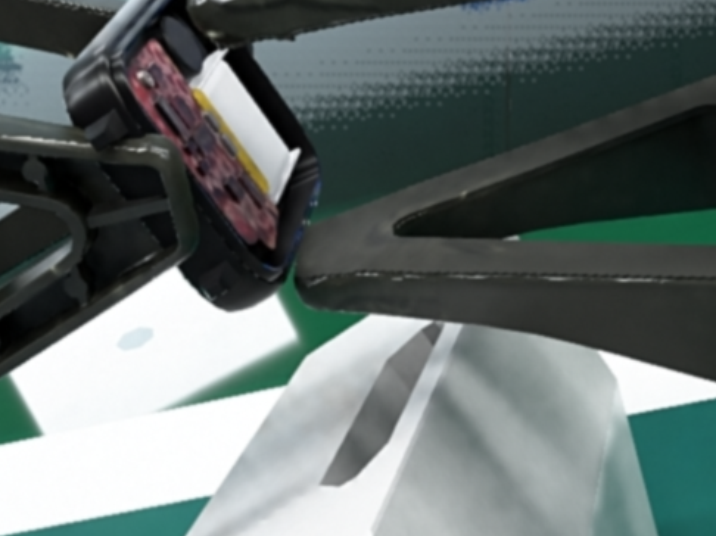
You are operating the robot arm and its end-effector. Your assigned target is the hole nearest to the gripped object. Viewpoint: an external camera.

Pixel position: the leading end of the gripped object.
(284, 250)
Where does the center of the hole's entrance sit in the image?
(387, 397)
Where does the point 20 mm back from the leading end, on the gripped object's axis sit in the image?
(196, 131)
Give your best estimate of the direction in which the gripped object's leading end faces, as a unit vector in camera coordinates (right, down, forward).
[0.56, 0.74, 0.37]
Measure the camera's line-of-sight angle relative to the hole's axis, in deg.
78
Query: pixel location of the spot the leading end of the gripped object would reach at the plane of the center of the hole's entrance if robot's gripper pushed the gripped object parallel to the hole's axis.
(393, 397)
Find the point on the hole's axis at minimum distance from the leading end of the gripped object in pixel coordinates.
(279, 252)
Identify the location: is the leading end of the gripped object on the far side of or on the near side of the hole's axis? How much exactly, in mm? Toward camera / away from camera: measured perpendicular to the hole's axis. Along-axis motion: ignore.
3 mm to the near side
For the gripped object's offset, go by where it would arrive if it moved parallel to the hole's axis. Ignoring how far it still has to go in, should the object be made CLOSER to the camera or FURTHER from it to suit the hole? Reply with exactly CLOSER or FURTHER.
FURTHER
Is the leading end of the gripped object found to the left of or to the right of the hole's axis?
Right
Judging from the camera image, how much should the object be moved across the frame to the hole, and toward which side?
1 mm toward the left
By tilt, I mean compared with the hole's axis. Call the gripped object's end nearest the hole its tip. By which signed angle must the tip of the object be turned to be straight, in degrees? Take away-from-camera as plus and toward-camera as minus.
-9°
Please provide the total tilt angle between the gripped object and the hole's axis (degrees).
9
